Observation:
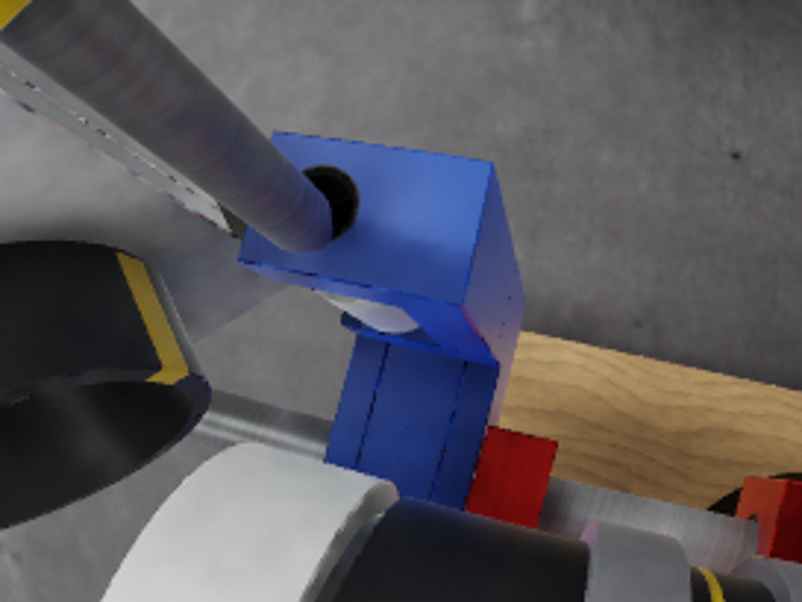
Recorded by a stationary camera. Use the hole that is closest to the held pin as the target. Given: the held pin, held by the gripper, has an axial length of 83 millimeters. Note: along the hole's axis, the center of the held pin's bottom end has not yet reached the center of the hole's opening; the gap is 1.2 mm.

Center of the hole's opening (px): (319, 204)
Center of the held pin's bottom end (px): (315, 233)
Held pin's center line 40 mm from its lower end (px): (96, 44)
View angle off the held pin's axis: 28°
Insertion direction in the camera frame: [0.34, 0.19, 0.92]
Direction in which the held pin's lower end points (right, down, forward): [0.38, 0.23, 0.89]
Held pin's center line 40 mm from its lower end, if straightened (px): (121, 61)
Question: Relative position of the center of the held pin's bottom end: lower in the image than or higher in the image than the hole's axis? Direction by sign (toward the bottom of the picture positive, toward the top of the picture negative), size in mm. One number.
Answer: +3.7
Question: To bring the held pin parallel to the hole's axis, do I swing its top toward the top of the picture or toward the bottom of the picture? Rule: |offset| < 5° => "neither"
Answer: neither
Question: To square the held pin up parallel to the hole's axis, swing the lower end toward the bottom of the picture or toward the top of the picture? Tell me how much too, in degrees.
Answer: Up, 3°
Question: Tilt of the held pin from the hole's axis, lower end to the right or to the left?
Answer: Right
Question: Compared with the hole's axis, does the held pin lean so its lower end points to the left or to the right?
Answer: Right
